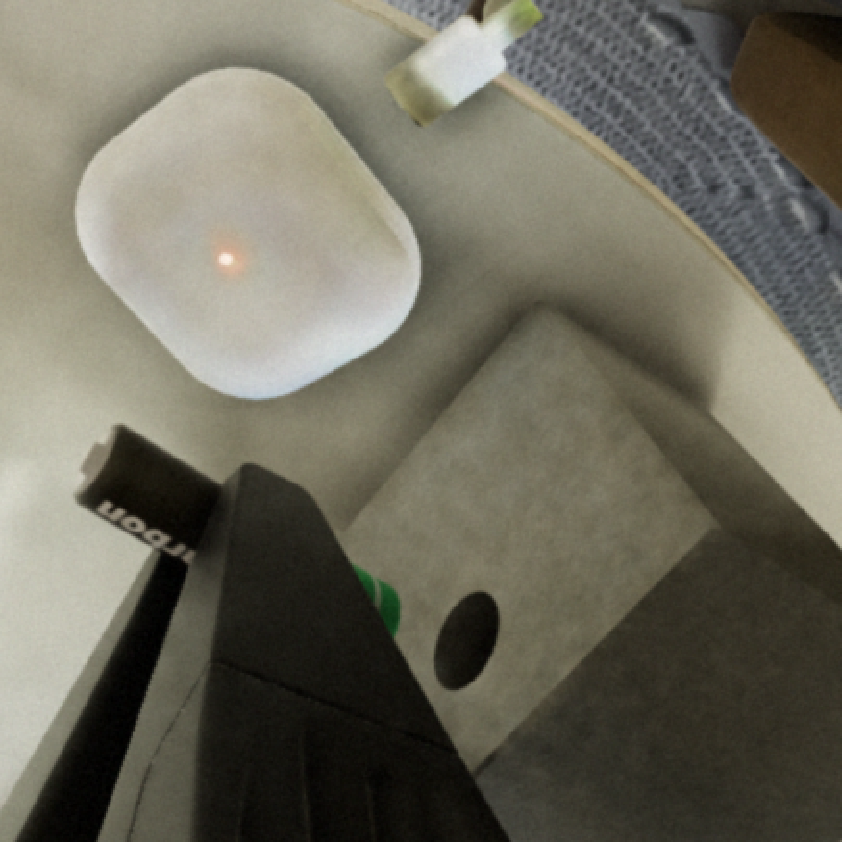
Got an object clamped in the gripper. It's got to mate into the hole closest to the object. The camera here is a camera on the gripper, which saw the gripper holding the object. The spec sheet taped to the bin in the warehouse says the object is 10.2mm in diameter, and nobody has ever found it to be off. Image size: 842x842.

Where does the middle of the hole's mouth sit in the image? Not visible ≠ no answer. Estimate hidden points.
(465, 639)
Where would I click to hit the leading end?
(376, 626)
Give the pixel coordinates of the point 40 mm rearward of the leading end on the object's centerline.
(118, 473)
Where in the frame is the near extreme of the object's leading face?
(397, 640)
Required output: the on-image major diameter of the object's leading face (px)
85 px
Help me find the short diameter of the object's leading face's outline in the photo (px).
48 px
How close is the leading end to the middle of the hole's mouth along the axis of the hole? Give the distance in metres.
0.0125 m
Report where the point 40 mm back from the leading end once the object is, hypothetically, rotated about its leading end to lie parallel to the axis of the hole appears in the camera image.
(111, 464)
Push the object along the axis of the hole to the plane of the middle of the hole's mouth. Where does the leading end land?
(454, 674)
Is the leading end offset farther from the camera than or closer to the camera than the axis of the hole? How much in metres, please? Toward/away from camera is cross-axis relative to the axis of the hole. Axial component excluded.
Closer, 0.0010 m
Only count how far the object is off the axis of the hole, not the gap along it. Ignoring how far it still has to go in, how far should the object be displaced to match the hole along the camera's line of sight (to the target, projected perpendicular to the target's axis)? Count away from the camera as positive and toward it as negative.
+1.0 mm
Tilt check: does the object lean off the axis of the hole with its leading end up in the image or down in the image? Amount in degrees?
Up, 1°
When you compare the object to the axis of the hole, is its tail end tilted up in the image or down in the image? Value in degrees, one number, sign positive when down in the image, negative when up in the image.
+1
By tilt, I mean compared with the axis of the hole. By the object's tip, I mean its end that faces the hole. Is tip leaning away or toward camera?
away
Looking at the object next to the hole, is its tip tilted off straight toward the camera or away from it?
Its tip is tilted off away from the camera.
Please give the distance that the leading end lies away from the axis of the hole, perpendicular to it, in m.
0.0045 m
